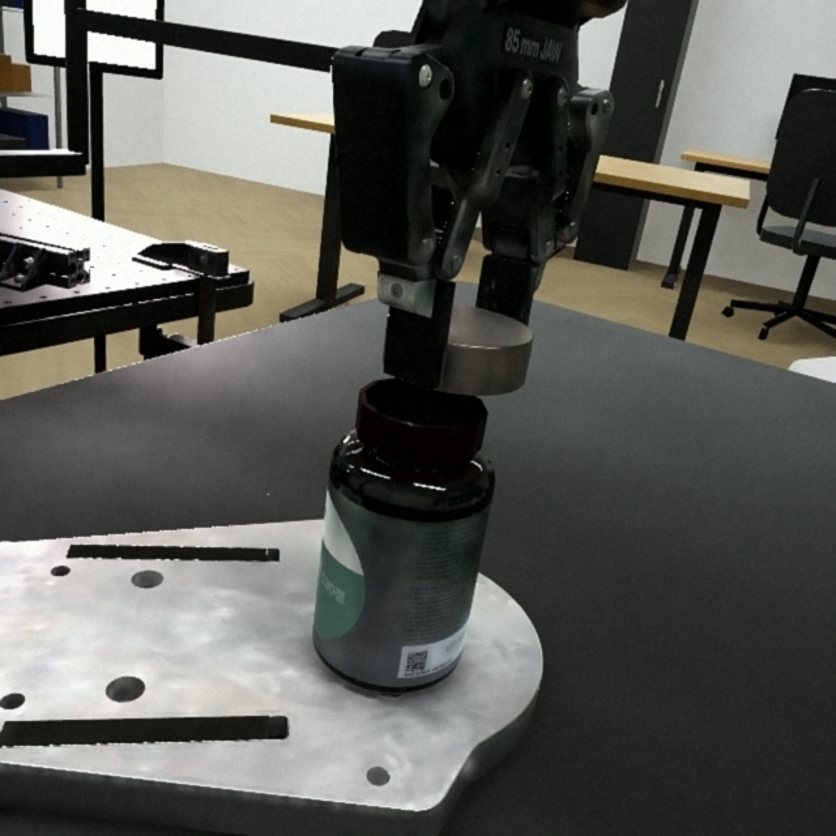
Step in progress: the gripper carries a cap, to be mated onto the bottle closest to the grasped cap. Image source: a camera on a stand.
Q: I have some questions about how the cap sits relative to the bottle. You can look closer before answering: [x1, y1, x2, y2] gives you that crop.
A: [310, 180, 620, 490]
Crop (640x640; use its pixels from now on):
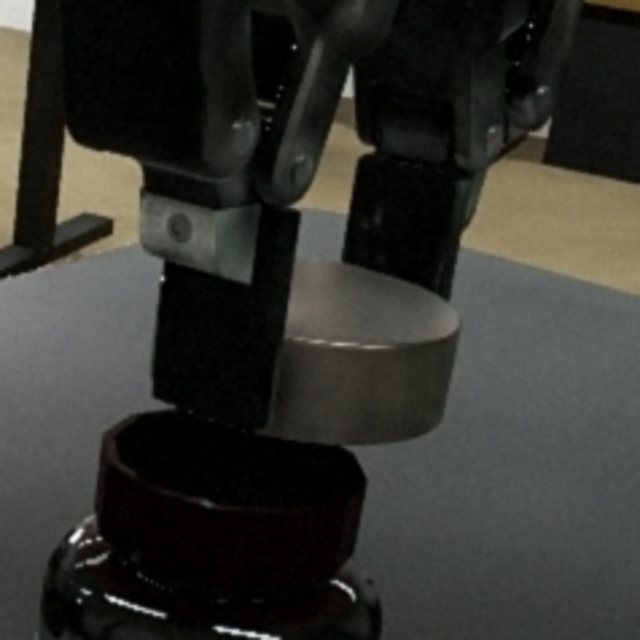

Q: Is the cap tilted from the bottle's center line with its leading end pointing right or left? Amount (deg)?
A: 0°

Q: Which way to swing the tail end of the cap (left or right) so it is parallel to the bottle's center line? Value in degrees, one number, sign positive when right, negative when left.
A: 0

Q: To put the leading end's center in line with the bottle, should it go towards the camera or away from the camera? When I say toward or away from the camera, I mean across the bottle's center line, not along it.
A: Towards

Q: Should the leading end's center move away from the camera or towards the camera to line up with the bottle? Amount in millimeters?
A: 11.2 mm towards

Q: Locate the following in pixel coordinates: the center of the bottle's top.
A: (235, 456)

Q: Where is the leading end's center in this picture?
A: (296, 389)

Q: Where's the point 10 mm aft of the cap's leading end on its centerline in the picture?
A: (304, 337)

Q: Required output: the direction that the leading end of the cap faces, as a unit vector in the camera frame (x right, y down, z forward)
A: [-0.13, 0.91, 0.38]

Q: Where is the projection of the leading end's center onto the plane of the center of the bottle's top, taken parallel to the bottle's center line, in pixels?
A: (288, 442)
